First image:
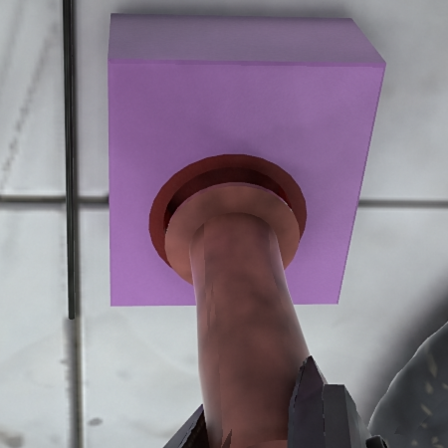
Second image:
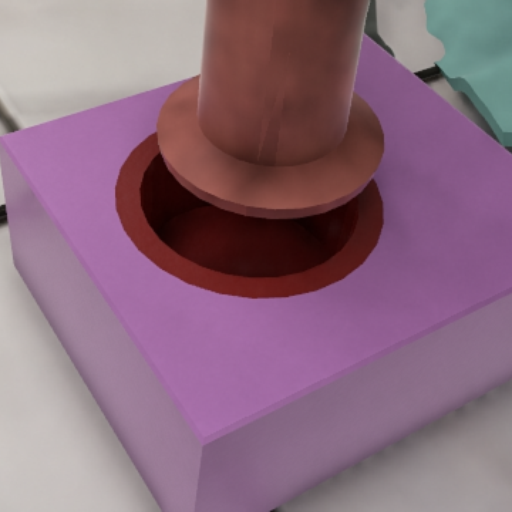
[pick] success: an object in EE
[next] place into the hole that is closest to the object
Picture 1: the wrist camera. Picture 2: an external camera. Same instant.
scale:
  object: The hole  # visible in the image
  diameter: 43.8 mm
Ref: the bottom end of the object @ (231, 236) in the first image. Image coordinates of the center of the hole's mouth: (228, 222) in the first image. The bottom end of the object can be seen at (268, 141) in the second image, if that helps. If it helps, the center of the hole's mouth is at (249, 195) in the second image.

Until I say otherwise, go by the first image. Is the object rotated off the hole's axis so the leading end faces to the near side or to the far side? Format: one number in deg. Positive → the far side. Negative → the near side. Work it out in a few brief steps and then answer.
If it were straight, the object would be seen about 37° from end-on
It's seen about 39° from end-on
Its tail end leans 39 - 37 = 2° to the far side, so its leading end points to the near side
So: -2
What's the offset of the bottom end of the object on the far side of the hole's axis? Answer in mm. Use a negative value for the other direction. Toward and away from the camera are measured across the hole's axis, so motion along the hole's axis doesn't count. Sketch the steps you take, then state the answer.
The first image: leading end at (231, 236), hole at (228, 222)
The second image: leading end at (268, 141), hole at (249, 195)
Let g be the gap along the axis, d the offset away from the first image's camera, and s the offset to the right in the first image
s ≈ 0.2 mm
In the first image it looks 4.6 mm out along the axis: 0.59 g + 0.81 d = 4.6
In the second image it looks 10.7 mm out along the axis: 0.73 g - 0.54 d - 0.41 s = 10.7
Solving: g = 12.3 mm, d = -3.3 mm
So: -3.3
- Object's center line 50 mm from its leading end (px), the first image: (252, 354)
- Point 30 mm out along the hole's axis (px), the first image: (239, 280)
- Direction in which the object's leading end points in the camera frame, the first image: [-0.05, -0.53, 0.85]
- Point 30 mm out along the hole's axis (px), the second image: (267, 71)
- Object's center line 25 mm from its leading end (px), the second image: (282, 29)
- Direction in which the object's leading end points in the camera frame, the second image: [-0.03, 0.67, 0.74]
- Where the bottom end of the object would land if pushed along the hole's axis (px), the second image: (261, 188)
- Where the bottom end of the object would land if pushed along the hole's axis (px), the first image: (226, 214)
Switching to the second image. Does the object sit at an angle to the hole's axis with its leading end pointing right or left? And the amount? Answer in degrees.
Right, 1°
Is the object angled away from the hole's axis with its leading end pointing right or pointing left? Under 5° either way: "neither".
neither
